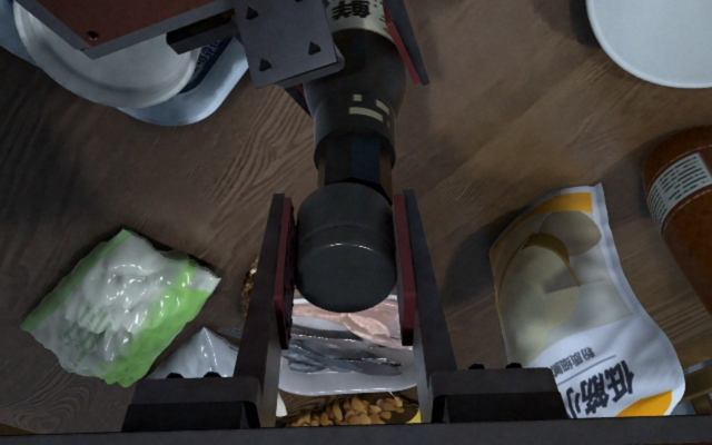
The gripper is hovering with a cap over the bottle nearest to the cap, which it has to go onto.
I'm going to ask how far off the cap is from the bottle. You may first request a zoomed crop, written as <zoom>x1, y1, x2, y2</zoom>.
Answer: <zoom>230, 110, 440, 320</zoom>
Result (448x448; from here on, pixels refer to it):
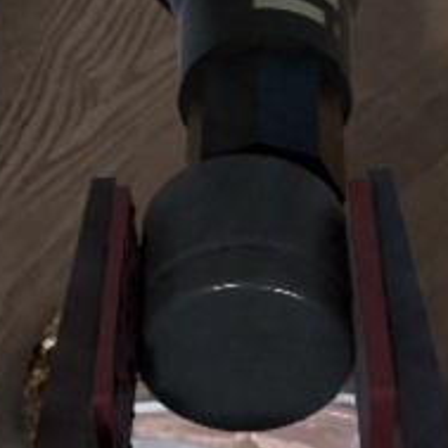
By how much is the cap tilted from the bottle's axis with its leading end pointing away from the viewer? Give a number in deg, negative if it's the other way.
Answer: 7
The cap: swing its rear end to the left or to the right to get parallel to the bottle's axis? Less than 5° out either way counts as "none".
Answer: none
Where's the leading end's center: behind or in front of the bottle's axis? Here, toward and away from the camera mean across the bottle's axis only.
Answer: In front
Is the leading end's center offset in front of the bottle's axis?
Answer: Yes
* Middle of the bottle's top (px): x=264, y=203
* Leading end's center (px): x=244, y=237
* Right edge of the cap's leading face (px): x=347, y=237
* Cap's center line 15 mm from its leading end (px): x=245, y=305
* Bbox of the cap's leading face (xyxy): [141, 154, 347, 312]
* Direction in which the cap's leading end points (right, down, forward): [-0.02, -0.64, 0.76]
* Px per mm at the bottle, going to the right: 6.3
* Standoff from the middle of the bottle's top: 10.2 mm
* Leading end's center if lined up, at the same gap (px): x=263, y=250
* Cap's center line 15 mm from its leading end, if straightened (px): x=242, y=313
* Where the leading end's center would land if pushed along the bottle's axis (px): x=245, y=189
